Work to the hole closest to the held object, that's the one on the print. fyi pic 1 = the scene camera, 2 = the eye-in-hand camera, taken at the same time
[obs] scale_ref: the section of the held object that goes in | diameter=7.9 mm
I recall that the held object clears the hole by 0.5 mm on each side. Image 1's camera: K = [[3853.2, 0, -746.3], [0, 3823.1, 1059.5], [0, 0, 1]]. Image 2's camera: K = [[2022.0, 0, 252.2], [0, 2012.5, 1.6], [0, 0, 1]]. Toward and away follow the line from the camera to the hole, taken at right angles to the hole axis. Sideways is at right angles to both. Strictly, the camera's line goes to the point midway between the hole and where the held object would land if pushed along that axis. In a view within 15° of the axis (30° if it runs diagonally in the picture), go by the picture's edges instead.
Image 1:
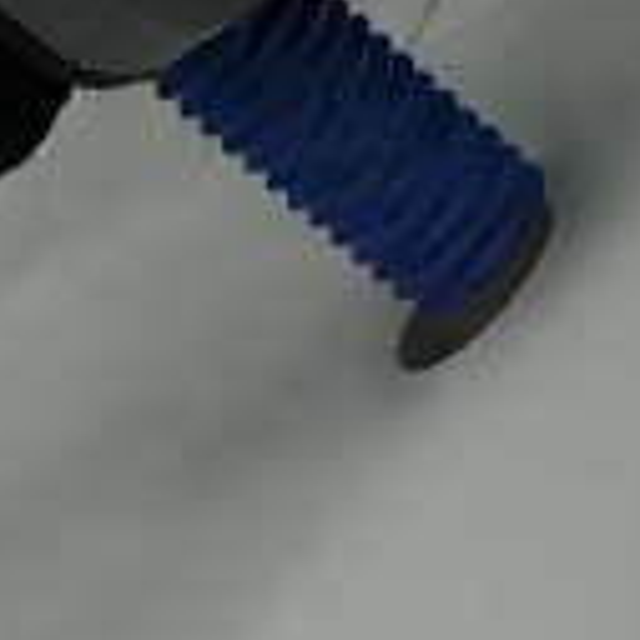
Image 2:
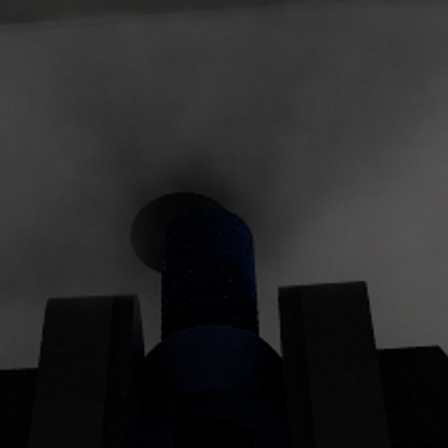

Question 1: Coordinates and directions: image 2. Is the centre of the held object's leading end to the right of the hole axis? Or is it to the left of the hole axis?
right
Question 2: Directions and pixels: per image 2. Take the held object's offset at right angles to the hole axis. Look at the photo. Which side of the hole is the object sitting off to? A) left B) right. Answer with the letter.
B
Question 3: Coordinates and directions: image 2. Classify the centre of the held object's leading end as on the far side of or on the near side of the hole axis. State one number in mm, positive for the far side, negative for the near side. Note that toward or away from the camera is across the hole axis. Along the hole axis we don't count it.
-0.3
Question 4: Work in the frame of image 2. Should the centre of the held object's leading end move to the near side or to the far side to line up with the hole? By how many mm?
far side, 0.3 mm
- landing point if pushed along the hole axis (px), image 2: [206, 231]
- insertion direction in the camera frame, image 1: [0.81, 0.54, 0.23]
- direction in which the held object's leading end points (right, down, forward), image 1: [0.79, 0.58, 0.21]
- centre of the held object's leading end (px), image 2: [207, 241]
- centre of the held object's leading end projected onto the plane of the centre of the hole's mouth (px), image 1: [506, 264]
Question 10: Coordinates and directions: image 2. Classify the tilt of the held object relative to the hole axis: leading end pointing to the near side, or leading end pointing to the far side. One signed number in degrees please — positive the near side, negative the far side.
-2.8
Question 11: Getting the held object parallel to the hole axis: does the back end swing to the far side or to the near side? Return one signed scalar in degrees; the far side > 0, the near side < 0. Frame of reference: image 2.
2.8
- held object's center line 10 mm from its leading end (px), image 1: [311, 100]
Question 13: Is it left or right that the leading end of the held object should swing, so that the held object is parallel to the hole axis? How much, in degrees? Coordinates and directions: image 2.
left, 0.9°
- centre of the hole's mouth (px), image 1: [472, 284]
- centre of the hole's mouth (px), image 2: [182, 235]
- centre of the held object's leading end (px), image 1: [480, 244]
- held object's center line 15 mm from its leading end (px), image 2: [210, 347]
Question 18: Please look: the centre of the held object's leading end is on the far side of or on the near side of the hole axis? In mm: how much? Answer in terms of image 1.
near side, 1.5 mm
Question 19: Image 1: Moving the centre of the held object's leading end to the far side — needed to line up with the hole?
yes
